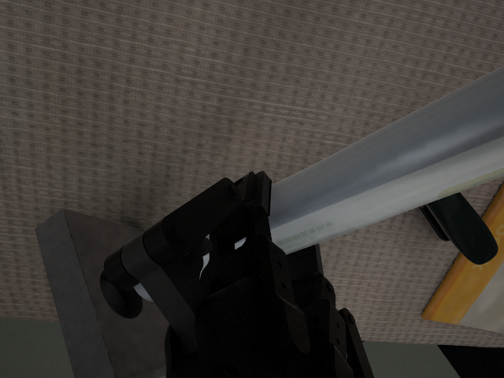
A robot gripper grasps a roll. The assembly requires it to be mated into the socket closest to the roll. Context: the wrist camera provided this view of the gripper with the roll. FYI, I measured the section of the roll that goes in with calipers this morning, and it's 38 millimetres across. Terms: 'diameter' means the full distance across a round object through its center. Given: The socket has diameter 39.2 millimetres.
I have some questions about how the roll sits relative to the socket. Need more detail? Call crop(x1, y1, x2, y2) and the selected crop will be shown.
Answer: crop(80, 250, 190, 360)
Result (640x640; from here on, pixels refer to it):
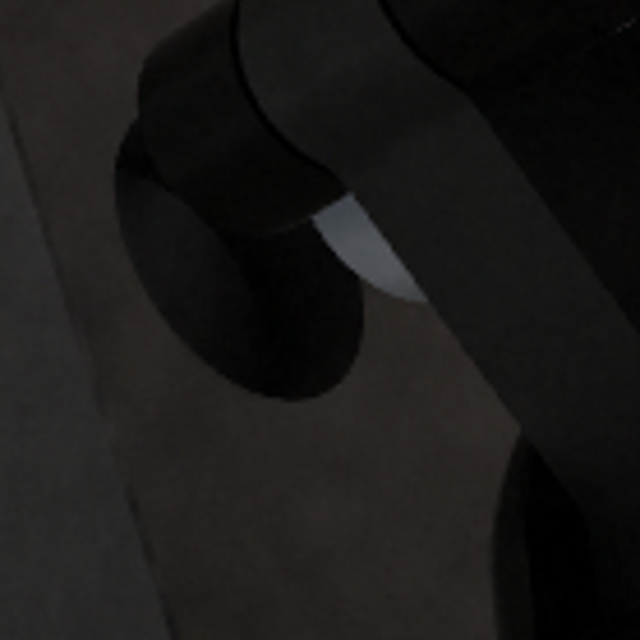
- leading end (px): [420, 147]
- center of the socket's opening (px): [245, 245]
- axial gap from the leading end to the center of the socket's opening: 17.8 mm
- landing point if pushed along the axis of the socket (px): [309, 223]

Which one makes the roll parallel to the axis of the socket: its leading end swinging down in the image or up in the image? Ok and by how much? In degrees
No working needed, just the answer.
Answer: 7° down

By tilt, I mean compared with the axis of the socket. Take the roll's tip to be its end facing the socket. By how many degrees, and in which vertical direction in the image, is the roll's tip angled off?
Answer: 7° up

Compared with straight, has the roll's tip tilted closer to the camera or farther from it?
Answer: Farther from the camera.

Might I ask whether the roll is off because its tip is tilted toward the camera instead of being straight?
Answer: No

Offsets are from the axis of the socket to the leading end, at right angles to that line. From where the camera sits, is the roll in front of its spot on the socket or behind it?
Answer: behind

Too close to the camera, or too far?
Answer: Too far.
